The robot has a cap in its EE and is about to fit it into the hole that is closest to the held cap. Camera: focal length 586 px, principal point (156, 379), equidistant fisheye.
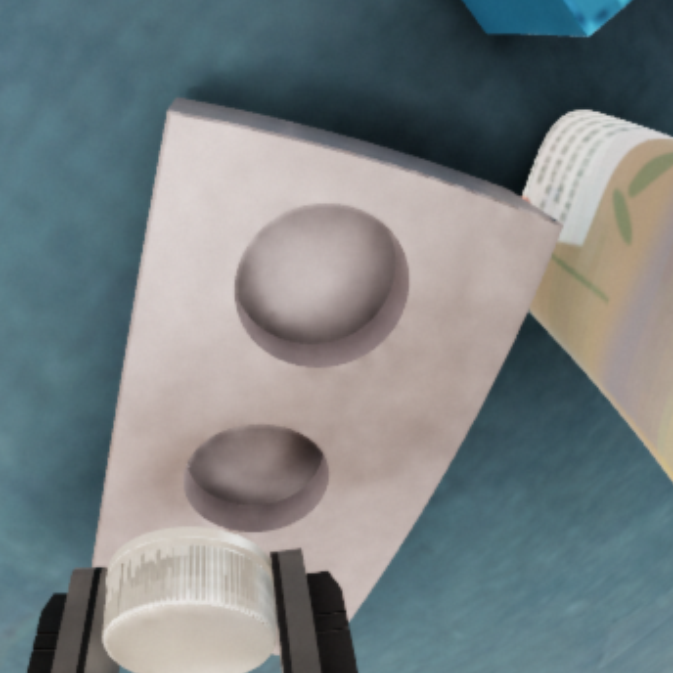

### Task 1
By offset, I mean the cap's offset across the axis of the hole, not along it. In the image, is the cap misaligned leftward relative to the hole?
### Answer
Yes
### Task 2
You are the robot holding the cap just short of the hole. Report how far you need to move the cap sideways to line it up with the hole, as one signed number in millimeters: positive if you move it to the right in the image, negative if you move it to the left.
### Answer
+15.6 mm
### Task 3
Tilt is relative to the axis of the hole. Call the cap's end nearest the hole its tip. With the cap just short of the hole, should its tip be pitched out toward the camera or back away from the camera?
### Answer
Back away from the camera
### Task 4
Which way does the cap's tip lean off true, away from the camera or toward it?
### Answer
Toward
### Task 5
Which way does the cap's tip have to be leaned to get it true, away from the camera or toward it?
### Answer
Away
